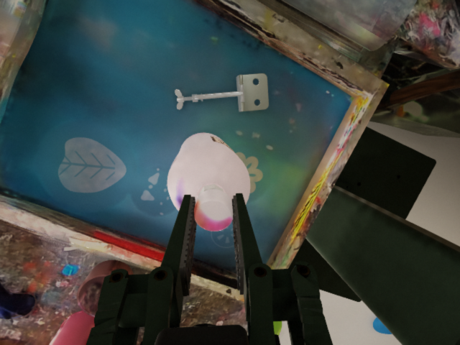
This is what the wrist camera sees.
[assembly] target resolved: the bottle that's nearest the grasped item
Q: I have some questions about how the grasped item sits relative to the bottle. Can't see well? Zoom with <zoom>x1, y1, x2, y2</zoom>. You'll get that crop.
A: <zoom>180, 160, 280, 260</zoom>
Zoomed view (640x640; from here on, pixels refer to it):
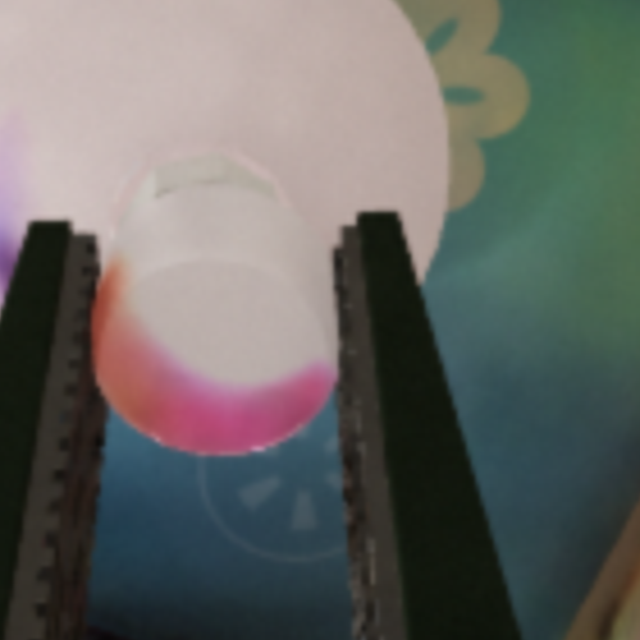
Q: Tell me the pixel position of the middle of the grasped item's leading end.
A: [218, 289]
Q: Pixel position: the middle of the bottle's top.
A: [209, 261]
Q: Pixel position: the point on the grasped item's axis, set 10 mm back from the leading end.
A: [216, 331]
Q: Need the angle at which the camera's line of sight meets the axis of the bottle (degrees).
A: 18
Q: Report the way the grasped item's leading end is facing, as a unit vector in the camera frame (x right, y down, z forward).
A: [-0.04, -0.34, 0.94]
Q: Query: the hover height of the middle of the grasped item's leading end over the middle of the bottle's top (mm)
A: 17.4
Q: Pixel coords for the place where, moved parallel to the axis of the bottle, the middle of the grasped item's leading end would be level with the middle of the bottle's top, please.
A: [208, 245]
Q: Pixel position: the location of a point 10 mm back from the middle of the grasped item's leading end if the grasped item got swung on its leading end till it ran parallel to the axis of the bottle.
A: [225, 319]
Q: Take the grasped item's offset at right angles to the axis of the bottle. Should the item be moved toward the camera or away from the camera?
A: away from the camera
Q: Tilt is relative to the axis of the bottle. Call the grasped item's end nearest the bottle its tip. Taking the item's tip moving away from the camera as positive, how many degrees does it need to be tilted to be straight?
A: 7°
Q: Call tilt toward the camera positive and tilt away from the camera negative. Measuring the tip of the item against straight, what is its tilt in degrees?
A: +7°
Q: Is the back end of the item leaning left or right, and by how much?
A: Left, 7°
